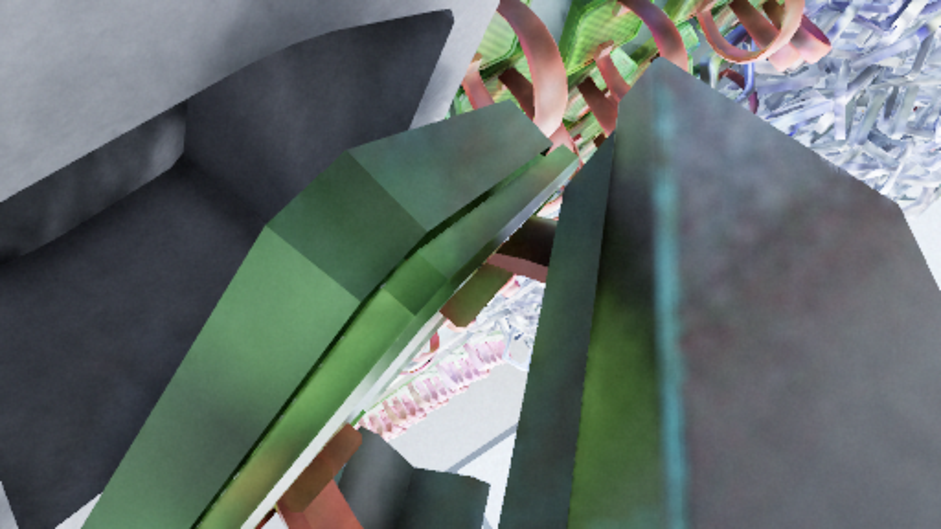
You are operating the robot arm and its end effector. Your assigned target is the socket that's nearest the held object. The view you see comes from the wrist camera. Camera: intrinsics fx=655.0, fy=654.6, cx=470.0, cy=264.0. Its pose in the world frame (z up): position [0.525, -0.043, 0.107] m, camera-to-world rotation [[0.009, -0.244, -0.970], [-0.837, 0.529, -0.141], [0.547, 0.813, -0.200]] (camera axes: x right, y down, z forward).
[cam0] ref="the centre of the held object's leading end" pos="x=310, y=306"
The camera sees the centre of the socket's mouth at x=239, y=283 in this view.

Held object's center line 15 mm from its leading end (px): x=432, y=415
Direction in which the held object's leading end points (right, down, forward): [-0.75, -0.66, 0.04]
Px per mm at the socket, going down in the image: 11.6
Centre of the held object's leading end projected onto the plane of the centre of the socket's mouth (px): x=265, y=268
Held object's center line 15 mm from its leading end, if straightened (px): x=434, y=413
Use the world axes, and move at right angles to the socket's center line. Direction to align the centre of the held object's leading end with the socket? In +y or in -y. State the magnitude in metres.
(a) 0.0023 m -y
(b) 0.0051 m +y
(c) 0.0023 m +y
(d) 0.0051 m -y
c
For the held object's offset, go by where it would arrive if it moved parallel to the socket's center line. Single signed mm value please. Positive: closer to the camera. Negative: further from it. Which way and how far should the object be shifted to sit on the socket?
2.1
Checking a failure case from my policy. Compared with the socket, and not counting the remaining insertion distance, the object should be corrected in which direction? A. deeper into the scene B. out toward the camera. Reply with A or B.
B
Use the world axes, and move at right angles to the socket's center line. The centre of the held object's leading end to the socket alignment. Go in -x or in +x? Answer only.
+x
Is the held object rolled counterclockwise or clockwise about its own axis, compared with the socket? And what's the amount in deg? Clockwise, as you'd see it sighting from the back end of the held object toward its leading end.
20° clockwise
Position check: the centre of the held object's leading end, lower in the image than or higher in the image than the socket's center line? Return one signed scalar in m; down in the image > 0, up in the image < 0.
-0.0025
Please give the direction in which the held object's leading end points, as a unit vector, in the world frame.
[0.11, 0.28, -0.95]
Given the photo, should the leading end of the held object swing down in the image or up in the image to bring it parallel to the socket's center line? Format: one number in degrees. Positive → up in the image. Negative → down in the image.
-1
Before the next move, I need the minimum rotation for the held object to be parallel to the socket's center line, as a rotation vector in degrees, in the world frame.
[1, 4, 1]
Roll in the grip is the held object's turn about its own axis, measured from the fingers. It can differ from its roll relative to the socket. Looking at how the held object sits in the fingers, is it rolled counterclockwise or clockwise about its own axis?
Clockwise
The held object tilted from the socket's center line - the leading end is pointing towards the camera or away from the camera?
Towards
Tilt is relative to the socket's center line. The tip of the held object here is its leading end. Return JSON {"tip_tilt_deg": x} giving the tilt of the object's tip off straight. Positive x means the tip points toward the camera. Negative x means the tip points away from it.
{"tip_tilt_deg": 4}
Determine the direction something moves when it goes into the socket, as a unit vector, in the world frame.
[0.04, 0.29, -0.95]
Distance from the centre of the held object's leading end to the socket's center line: 0.0033 m
